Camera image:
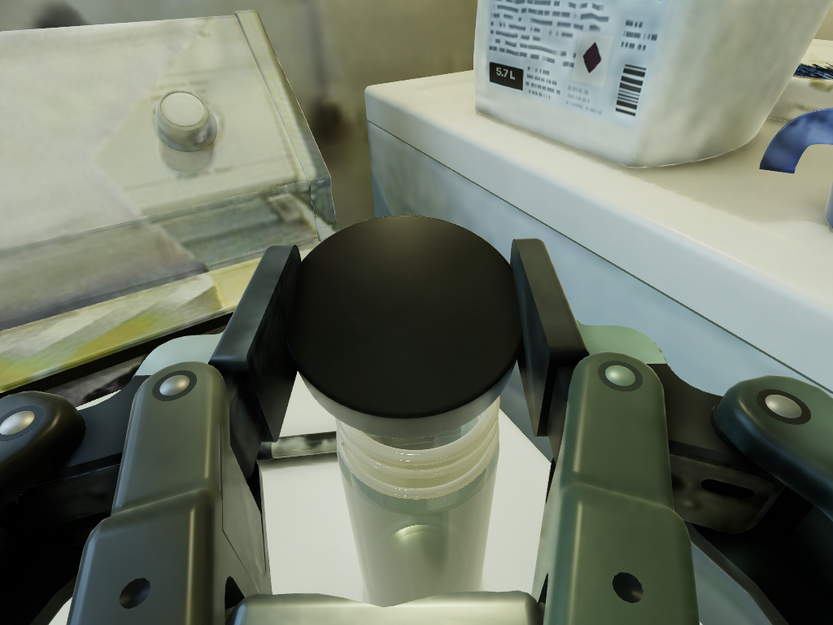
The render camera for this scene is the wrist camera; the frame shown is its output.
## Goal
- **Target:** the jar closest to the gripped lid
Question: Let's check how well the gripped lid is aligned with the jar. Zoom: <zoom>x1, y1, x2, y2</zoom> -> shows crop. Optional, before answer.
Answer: <zoom>240, 210, 570, 540</zoom>
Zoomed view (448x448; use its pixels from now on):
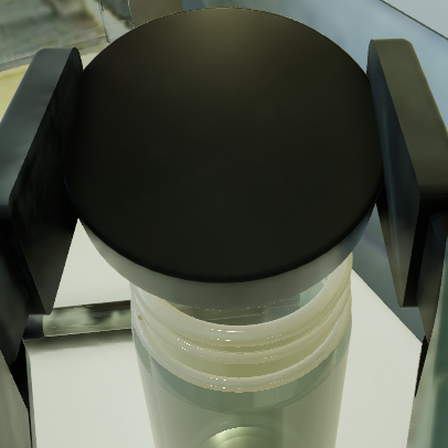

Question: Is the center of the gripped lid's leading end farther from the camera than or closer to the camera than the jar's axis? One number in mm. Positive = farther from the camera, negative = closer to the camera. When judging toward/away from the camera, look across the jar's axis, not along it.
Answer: -2.6

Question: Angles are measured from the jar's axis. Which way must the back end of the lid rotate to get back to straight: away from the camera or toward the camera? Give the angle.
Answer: Away from the camera, 20.1°

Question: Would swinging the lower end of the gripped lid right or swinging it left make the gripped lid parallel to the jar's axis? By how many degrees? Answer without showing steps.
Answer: 0.0°
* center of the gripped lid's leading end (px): (224, 166)
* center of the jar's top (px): (239, 243)
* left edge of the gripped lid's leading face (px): (74, 173)
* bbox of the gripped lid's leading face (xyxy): [74, 52, 376, 310]
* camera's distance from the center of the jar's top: 12.7 cm
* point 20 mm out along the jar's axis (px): (236, 165)
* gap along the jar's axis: 22.1 mm
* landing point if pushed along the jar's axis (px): (229, 254)
